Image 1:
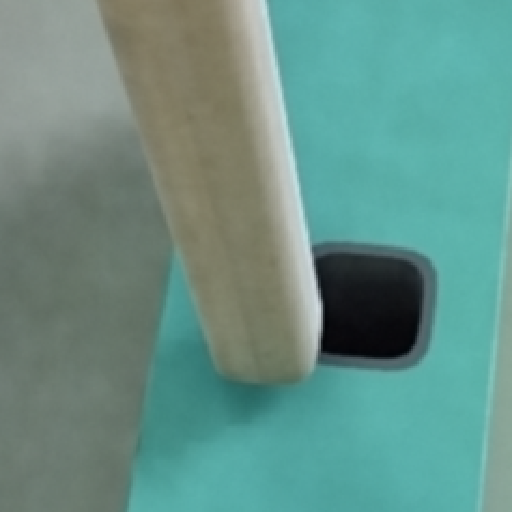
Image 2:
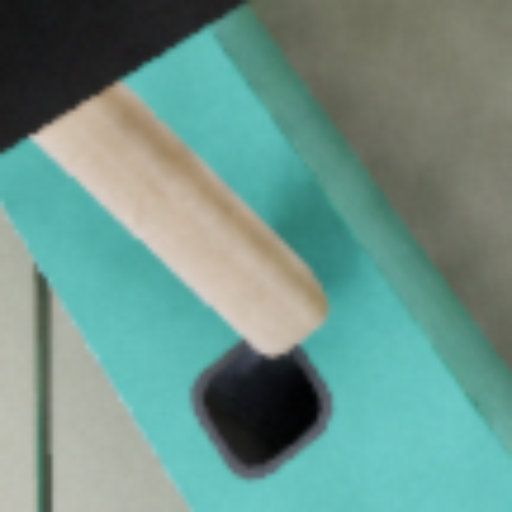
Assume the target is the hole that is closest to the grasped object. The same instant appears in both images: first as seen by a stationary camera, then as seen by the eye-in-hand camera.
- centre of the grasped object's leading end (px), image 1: [267, 337]
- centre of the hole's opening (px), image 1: [361, 305]
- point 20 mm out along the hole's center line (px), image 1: [362, 169]
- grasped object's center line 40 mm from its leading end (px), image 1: [215, 119]
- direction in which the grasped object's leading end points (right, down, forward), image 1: [0.05, 0.32, 0.95]
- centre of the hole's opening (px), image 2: [261, 402]
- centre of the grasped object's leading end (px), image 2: [284, 308]
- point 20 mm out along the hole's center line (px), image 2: [182, 351]
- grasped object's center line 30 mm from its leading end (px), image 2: [144, 175]
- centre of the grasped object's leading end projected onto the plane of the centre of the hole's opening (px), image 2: [291, 313]
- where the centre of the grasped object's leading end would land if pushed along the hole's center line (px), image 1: [268, 349]
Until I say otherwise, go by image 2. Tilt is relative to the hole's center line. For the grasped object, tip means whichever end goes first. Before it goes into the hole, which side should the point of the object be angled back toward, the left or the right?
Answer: It should be angled back toward the left.
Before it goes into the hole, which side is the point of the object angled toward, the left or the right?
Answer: It's angled toward the right.
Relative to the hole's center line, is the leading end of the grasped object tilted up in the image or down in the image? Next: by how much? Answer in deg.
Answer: down, 9°
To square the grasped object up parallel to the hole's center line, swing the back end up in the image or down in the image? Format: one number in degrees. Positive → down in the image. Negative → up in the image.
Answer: 9
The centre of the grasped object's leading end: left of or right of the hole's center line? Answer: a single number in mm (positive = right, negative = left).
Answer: 4
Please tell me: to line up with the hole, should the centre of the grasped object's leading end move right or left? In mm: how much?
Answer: left, 4 mm
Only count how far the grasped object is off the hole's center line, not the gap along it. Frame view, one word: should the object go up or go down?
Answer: down
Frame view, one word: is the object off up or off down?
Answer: up
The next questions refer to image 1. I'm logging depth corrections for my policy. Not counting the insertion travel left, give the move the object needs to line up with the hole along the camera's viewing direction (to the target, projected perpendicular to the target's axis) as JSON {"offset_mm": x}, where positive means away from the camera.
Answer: {"offset_mm": 4}
